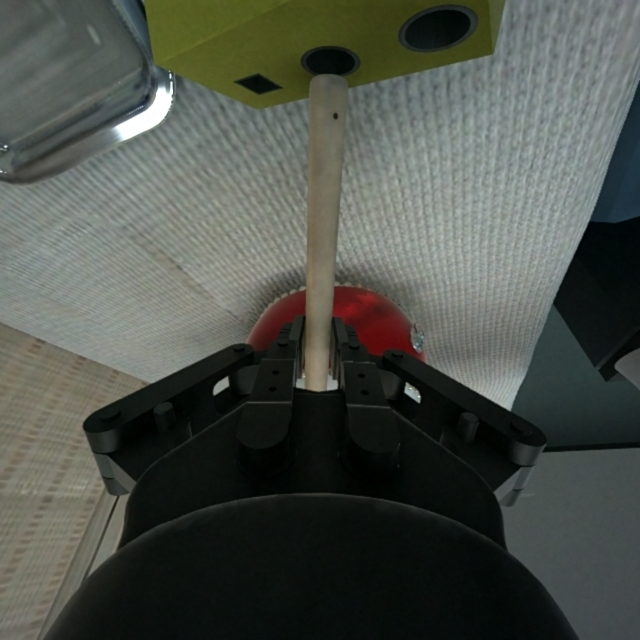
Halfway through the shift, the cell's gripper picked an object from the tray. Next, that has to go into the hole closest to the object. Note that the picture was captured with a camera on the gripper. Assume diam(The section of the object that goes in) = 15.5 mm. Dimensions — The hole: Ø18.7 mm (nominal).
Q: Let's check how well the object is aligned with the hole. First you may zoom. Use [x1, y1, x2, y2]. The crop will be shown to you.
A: [230, 20, 430, 220]
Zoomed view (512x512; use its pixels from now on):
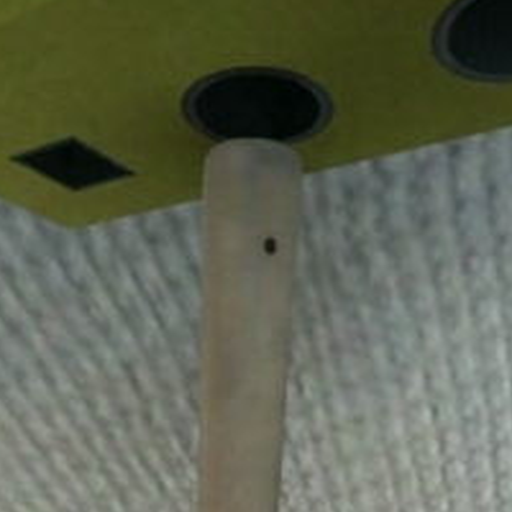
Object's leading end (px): (254, 150)
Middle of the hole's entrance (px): (257, 111)
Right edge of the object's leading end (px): (302, 152)
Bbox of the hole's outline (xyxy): [193, 74, 320, 142]
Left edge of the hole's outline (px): (193, 109)
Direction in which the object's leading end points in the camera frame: [0.04, -0.88, -0.48]
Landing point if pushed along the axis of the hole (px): (255, 125)
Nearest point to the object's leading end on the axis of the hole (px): (256, 136)

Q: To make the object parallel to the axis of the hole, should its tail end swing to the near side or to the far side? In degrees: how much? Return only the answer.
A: 6 deg to the near side

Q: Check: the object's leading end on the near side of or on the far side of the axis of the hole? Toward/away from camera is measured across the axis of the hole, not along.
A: Far side

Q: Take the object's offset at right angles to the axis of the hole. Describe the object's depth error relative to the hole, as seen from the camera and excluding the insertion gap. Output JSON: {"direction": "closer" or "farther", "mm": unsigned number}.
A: {"direction": "farther", "mm": 4.2}
